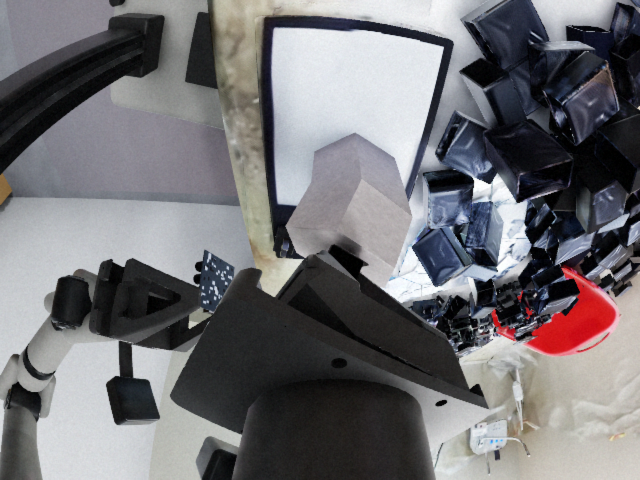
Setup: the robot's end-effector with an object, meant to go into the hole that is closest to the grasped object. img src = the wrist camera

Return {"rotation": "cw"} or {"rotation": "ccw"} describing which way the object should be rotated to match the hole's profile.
{"rotation": "cw"}

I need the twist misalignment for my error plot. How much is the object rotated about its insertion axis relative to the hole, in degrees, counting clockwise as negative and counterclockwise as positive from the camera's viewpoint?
8°
